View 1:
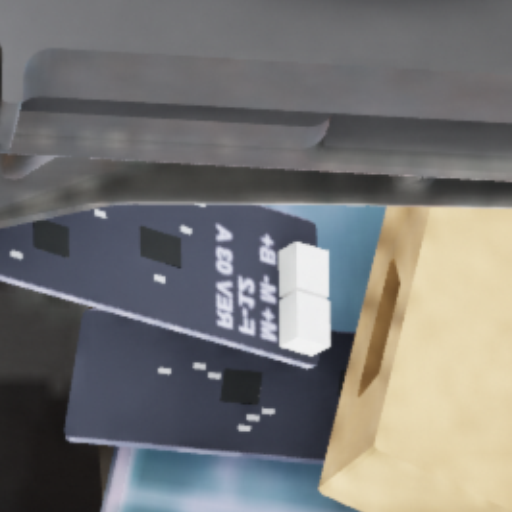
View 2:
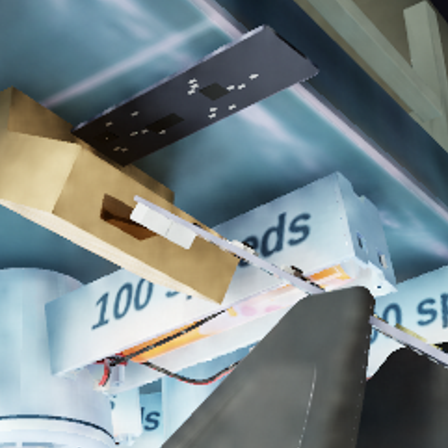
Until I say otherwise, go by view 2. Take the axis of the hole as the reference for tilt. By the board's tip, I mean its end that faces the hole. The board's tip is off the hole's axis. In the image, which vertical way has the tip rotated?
Up
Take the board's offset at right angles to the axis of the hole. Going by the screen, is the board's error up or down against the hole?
The error is up on the screen.
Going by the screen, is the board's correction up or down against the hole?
The correction is down on the screen.
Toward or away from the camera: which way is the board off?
Away from the camera
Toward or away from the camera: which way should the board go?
Toward the camera
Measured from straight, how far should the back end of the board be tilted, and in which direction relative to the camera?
17°, away from the camera
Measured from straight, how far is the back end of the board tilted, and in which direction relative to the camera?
17°, toward the camera
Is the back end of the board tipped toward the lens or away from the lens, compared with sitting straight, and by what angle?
Toward the lens, 17°
